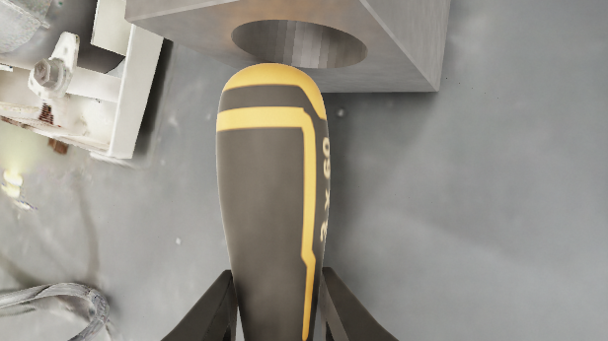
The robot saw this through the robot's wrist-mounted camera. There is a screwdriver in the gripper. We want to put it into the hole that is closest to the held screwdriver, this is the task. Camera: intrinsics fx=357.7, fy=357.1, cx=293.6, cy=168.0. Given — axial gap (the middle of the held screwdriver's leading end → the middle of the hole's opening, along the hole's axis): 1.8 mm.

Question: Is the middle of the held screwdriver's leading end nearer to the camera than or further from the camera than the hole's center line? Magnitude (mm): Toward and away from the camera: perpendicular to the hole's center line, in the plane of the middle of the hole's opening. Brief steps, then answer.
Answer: Leading end at (270, 66), hole at (299, 48)
Gap along the axis ≈ 1.8 mm
Pushed straight in, it lands at (271, 59)
Its miss has a component of 15.4 px further from the camera
Scale that way ≈ 1.12 px/mm
Offset = 15.4 / 1.12 = 13.7 mm
Answer: Further, 13.7 mm

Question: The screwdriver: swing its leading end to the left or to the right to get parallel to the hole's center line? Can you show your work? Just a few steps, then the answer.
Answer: Leading end at (270, 66)
50 mm back along its center line: (273, 239)
If it were straight, that would be at (249, 238)
The difference has a component of 24.2 px to the right
At about 3.47 px/mm, that's 24.2 / 3.47 = 7.0 mm
Its tail end leans asin(7.0 / 50) = 8° that way, so its leading end points to the left
Answer: Right

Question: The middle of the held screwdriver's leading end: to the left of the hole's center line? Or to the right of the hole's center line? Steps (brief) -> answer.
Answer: Leading end at (270, 66), hole at (299, 48)
Gap along the axis ≈ 1.8 mm
Pushed straight in, it lands at (271, 59)
Its miss has a component of 26.3 px to the left
Scale that way ≈ 3.73 px/mm
Offset = 26.3 / 3.73 = 7.1 mm
Answer: Left
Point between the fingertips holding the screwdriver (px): (278, 284)
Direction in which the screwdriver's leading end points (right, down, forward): [-0.02, -1.00, -0.01]
